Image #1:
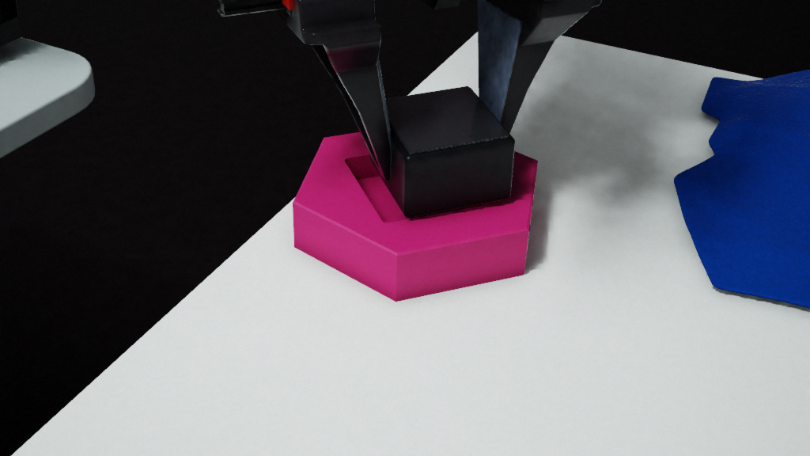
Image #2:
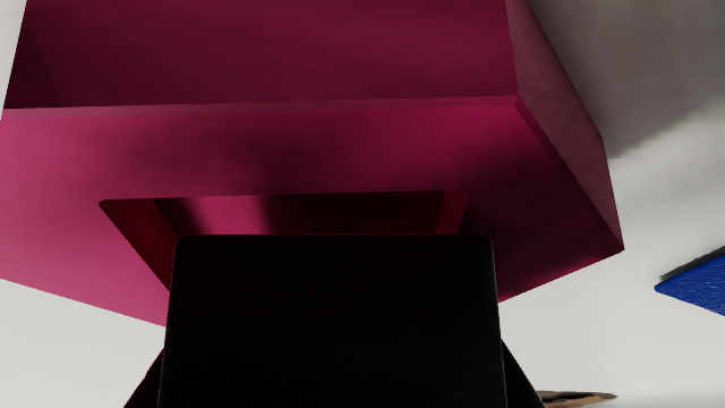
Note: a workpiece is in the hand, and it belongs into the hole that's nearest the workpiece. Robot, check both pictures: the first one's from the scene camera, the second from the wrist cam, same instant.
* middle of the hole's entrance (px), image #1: (419, 179)
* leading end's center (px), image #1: (438, 179)
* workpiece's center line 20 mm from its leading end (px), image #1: (439, 140)
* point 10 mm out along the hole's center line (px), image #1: (420, 160)
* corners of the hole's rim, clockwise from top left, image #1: (343, 158), (451, 141), (500, 202), (383, 223)
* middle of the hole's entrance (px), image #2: (299, 262)
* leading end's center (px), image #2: (337, 281)
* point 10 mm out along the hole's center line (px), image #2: (299, 317)
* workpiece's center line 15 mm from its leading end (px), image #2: (336, 364)
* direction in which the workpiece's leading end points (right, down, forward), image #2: [-0.01, -0.91, 0.41]
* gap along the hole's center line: 2.0 mm
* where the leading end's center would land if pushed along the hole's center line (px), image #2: (337, 271)
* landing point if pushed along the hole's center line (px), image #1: (437, 183)
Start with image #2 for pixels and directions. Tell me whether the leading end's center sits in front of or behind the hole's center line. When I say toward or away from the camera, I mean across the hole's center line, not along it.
behind
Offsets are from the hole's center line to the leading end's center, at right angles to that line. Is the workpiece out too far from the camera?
Yes
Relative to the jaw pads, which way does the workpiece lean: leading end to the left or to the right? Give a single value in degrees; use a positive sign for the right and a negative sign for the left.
-0.1
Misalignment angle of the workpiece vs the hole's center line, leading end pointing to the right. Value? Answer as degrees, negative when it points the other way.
1.1
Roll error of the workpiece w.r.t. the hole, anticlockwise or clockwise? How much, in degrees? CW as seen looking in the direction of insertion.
clockwise, 0.9 degrees
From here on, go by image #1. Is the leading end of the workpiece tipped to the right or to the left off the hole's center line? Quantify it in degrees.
right, 0.8 degrees
